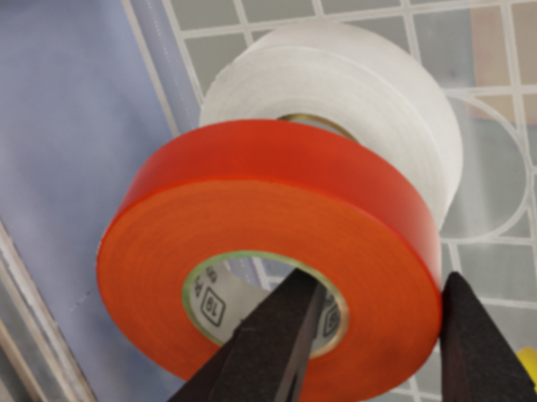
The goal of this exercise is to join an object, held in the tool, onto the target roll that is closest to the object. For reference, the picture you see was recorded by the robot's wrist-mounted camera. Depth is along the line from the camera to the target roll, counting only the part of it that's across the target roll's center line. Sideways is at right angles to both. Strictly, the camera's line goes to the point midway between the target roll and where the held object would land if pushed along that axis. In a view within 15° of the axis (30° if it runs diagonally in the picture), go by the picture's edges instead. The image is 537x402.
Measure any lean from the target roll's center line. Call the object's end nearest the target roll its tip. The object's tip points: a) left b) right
a

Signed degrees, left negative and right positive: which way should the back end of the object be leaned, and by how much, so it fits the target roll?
-16°

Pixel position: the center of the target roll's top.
(313, 171)

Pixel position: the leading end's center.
(279, 246)

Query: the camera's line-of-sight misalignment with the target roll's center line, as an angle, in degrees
42 deg

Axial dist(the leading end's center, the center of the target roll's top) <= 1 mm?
No

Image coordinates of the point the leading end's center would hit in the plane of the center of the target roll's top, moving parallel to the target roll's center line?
(328, 177)

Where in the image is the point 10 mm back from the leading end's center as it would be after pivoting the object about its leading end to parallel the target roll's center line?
(260, 274)
